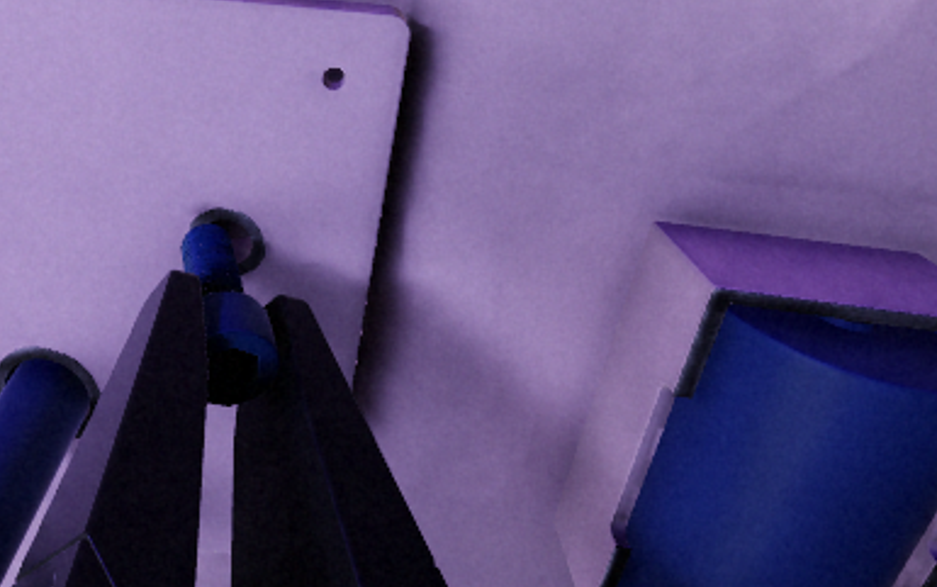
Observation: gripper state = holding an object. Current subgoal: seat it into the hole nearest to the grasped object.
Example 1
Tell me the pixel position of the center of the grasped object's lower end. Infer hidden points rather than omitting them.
(205, 243)

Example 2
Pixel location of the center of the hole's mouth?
(225, 243)

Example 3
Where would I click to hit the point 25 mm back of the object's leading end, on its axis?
(227, 352)

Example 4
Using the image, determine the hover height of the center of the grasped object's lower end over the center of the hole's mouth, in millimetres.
3.3 mm

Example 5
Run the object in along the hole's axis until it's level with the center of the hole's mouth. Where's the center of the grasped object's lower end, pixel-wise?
(209, 233)

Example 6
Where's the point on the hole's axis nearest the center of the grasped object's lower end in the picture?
(222, 253)

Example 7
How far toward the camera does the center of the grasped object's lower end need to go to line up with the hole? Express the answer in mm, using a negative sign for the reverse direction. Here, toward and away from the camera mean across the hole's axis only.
-0.7

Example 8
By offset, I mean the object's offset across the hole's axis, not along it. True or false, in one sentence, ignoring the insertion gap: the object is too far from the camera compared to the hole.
False, it is not too far from the camera.

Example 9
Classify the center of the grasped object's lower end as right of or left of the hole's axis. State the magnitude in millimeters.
left, 3.0 mm

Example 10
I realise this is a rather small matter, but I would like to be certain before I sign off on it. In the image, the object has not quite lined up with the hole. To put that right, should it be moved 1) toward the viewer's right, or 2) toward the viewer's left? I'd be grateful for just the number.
1

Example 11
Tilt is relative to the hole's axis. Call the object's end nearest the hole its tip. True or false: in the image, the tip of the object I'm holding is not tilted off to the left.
False

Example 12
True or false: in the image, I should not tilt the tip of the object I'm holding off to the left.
True
